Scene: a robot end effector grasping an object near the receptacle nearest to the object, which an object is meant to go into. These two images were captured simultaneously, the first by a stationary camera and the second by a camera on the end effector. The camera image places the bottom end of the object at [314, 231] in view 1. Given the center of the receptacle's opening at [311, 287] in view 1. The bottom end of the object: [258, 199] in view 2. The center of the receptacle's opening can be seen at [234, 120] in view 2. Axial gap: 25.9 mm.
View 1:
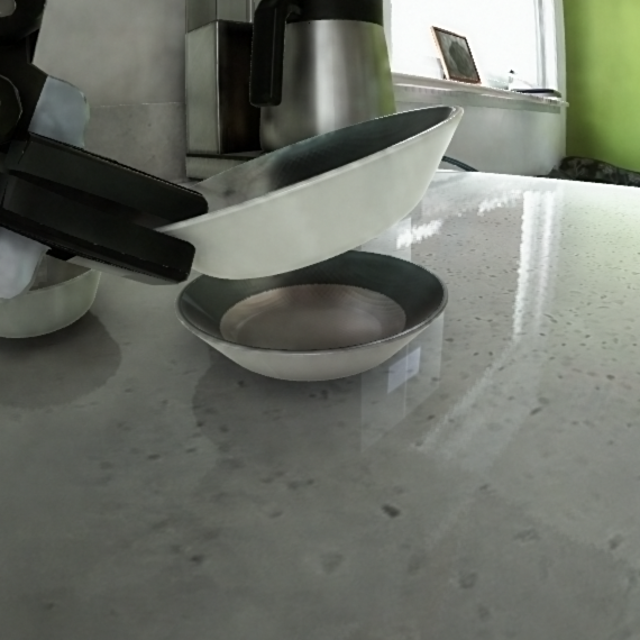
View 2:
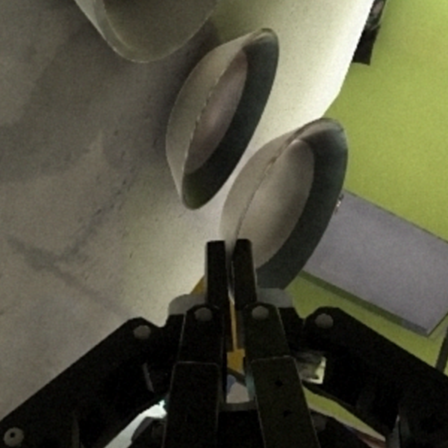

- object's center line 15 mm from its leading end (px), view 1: [294, 177]
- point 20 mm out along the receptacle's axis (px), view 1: [308, 228]
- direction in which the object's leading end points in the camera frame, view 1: [0.32, 0.92, 0.23]
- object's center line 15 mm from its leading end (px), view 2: [286, 213]
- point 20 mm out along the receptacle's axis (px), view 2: [273, 138]
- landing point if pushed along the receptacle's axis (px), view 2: [207, 174]
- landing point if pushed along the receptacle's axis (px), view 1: [317, 322]
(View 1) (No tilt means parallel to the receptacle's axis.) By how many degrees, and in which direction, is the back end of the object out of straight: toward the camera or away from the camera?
1.5°, toward the camera
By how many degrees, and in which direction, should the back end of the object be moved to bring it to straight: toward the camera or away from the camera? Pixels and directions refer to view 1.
1.5°, away from the camera
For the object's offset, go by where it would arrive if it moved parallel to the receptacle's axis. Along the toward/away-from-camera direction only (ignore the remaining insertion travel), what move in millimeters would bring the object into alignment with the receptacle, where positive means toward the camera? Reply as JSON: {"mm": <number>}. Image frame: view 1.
{"mm": -27.3}
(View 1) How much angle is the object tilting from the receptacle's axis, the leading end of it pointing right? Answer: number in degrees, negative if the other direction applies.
+17.3
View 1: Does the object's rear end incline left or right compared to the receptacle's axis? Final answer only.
left
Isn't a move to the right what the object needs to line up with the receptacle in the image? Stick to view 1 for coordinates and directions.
No
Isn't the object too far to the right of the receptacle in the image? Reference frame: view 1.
Yes
